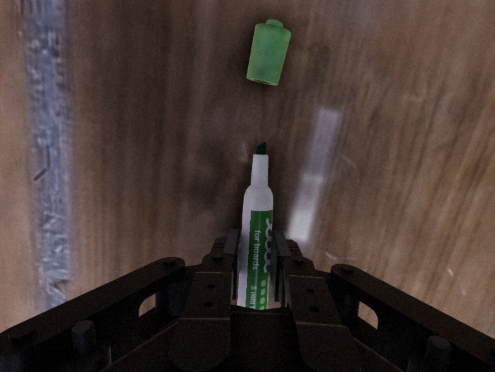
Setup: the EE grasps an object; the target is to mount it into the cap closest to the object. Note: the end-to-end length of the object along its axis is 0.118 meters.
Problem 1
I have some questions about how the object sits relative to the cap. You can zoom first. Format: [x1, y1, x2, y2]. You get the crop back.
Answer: [170, 40, 360, 230]
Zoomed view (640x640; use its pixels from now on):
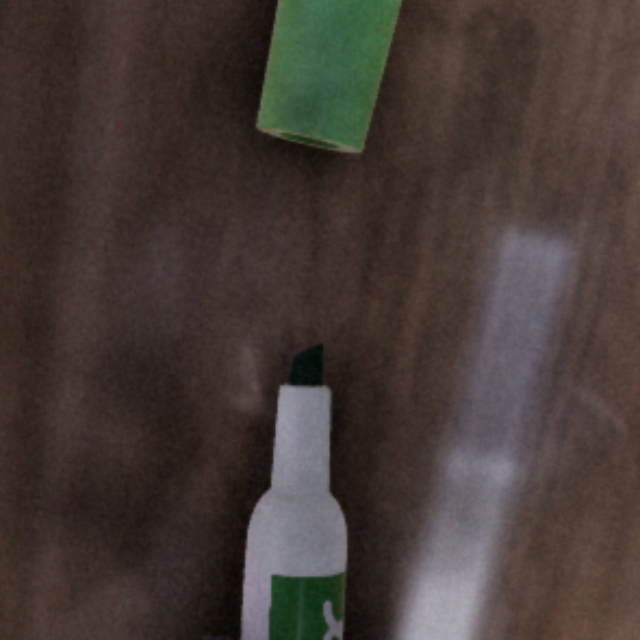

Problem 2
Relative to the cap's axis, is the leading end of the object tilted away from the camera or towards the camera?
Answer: away

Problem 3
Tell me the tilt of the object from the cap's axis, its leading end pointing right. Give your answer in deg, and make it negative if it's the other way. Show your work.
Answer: Leading end at (313, 343)
30 mm back along its center line: (302, 534)
If it were straight, that would be at (271, 523)
The difference has a component of 31.9 px right
At about 6.19 px/mm, that's 31.9 / 6.19 = 5.2 mm
Its back end leans asin(5.2 / 30) = 10° that way, so its leading end points left
Answer: -10
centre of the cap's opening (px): (309, 140)
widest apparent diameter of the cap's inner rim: 66 px
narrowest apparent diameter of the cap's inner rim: 6 px
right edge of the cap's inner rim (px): (341, 148)
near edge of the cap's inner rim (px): (309, 137)
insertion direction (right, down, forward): [0.21, -0.94, -0.28]
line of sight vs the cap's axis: 85°
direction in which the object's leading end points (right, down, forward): [0.05, -0.99, -0.15]
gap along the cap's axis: 28.4 mm
